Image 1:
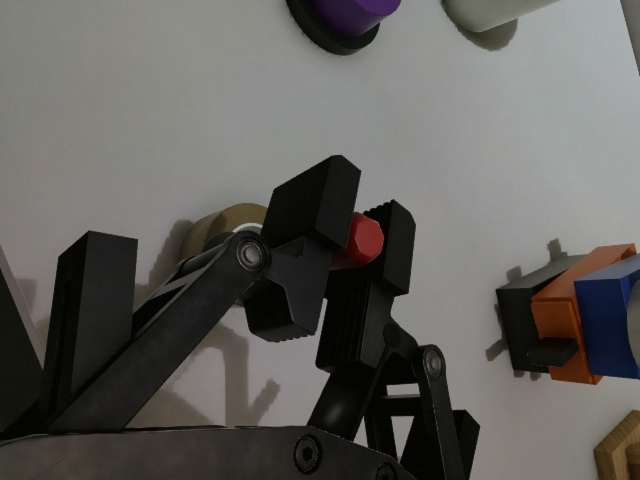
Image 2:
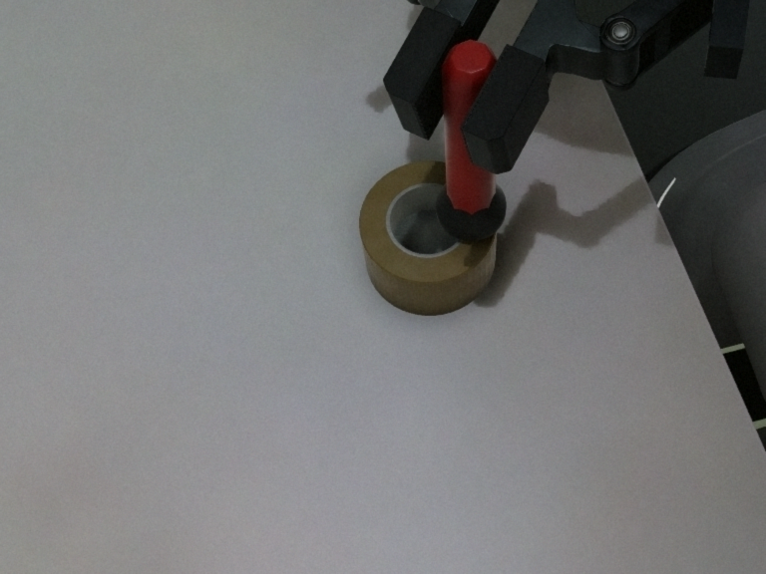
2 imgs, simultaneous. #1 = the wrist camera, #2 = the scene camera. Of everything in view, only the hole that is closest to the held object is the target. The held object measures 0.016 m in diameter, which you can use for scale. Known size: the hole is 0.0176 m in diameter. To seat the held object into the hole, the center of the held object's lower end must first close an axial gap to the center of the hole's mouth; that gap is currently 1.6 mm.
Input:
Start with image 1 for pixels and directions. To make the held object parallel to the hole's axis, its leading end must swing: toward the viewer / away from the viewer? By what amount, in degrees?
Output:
0.0°
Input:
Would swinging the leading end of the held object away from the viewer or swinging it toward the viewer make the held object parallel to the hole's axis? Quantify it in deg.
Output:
0.0°
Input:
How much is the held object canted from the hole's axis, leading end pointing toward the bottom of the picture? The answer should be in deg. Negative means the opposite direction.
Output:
-0.8
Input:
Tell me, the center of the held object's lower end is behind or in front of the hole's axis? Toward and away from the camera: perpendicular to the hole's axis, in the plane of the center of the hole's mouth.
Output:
in front
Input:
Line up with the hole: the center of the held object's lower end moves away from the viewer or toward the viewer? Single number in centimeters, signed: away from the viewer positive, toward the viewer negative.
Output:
1.01
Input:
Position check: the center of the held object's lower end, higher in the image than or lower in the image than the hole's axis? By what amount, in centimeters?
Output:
0.02 cm lower
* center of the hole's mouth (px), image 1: (253, 254)
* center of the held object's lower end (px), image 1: (226, 260)
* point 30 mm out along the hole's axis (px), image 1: (312, 243)
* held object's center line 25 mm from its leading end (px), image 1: (271, 253)
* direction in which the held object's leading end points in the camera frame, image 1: [-0.60, 0.11, 0.79]
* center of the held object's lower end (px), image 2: (471, 210)
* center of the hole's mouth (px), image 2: (427, 219)
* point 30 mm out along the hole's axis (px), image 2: (423, 154)
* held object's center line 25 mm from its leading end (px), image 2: (471, 154)
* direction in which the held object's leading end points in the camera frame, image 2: [0.07, 0.41, 0.91]
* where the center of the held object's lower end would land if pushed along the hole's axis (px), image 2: (471, 213)
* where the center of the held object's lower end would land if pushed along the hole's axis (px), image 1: (223, 260)
